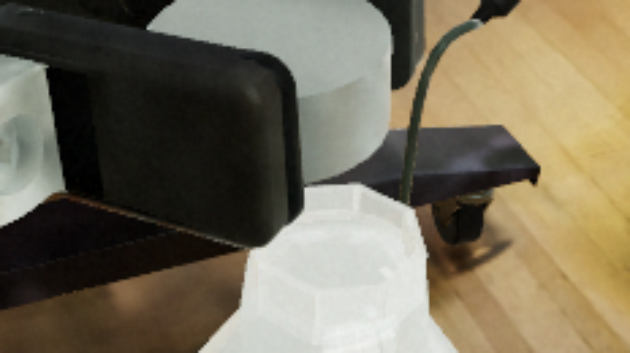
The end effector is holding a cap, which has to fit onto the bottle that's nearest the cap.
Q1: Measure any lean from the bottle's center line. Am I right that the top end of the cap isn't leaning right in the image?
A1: Yes
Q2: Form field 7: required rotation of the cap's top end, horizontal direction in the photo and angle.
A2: Right, 2°
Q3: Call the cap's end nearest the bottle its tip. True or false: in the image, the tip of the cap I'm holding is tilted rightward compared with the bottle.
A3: True
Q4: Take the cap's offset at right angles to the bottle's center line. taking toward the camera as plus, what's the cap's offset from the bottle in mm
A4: +1 mm
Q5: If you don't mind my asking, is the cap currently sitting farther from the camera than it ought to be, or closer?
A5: closer
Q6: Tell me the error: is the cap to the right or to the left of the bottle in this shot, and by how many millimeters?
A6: To the left, 9 millimeters
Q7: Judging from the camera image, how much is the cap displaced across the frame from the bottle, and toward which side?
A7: 9 mm toward the left
